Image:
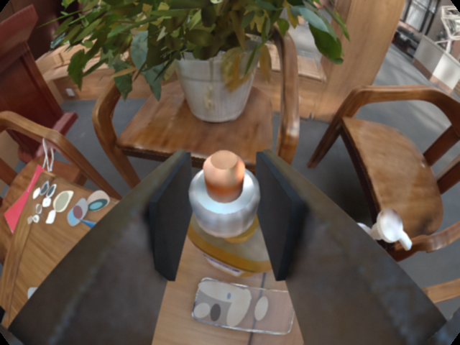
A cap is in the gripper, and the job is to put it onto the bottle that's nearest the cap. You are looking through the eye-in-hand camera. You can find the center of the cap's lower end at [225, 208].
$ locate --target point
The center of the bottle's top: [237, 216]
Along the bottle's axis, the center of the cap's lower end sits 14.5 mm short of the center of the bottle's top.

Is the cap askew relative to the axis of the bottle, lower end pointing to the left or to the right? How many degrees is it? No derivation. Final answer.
right, 0.6 degrees
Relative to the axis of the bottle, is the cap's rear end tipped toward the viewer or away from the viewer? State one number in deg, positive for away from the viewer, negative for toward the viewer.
6.6
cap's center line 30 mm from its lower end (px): [224, 170]
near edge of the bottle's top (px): [236, 238]
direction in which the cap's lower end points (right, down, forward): [-0.01, 0.63, 0.78]
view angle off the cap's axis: 28.2 degrees
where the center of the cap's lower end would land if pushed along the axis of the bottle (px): [225, 218]
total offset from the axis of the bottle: 7.0 mm
